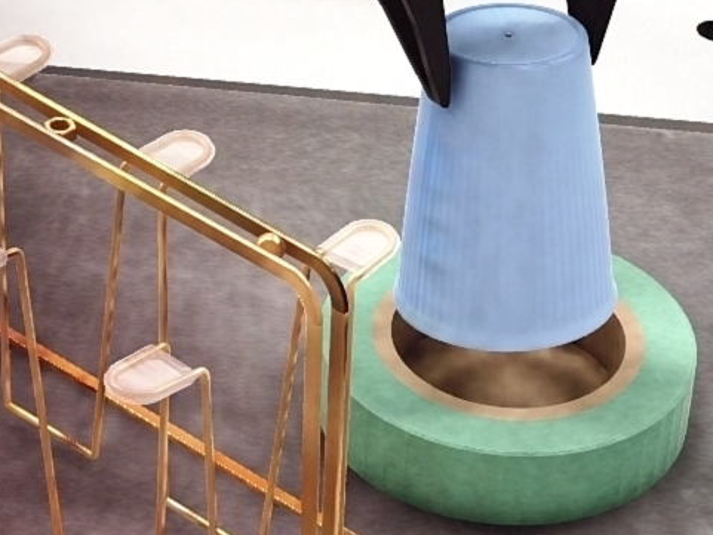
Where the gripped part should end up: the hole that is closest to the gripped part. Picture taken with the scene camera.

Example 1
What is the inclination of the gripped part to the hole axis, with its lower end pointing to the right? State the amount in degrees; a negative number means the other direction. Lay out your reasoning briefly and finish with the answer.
Lower end at (505, 295)
50 mm back along its center line: (506, 175)
If it were straight, that would be at (516, 184)
The difference has a component of 10.3 px to the left
At about 2.75 px/mm, that's 10.3 / 2.75 = 3.7 mm
Its top leans asin(3.7 / 50) = 4° that way, so its lower end points to the right
Answer: 4

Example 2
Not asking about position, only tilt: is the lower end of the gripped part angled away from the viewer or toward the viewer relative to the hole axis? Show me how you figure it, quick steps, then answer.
Lower end at (505, 295)
50 mm back along its center line: (506, 175)
If it were straight, that would be at (516, 184)
The difference has a component of 8.3 px away from the viewer
At about 1.53 px/mm, that's 8.3 / 1.53 = 5.4 mm
Its top leans asin(5.4 / 50) = 6° that way, so its lower end points toward the viewer
Answer: toward

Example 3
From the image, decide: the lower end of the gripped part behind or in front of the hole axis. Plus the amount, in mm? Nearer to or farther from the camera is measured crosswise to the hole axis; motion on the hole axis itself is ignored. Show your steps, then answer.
Lower end at (505, 295), hole at (508, 334)
Gap along the axis ≈ 15.9 mm
Pushed straight in, it lands at (501, 329)
Its miss has a component of 4.8 px away from the viewer
Scale that way ≈ 1.59 px/mm
Offset = 4.8 / 1.59 = 3.0 mm
Answer: behind, 3.0 mm

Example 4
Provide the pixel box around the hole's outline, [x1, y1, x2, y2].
[391, 266, 625, 408]

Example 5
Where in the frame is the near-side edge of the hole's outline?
(501, 407)

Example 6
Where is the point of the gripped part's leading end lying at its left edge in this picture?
(393, 291)

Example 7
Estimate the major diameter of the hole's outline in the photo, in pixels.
236 px

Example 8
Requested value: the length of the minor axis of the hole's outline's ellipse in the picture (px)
141 px

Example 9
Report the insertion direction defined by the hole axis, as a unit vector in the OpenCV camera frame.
[-0.09, 0.80, 0.59]

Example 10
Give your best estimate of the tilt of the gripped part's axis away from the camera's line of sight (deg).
60°

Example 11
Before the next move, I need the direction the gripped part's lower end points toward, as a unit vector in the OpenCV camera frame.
[-0.02, 0.87, 0.50]

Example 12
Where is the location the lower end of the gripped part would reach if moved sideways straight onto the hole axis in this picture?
(512, 300)

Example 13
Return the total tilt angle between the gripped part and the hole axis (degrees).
8°
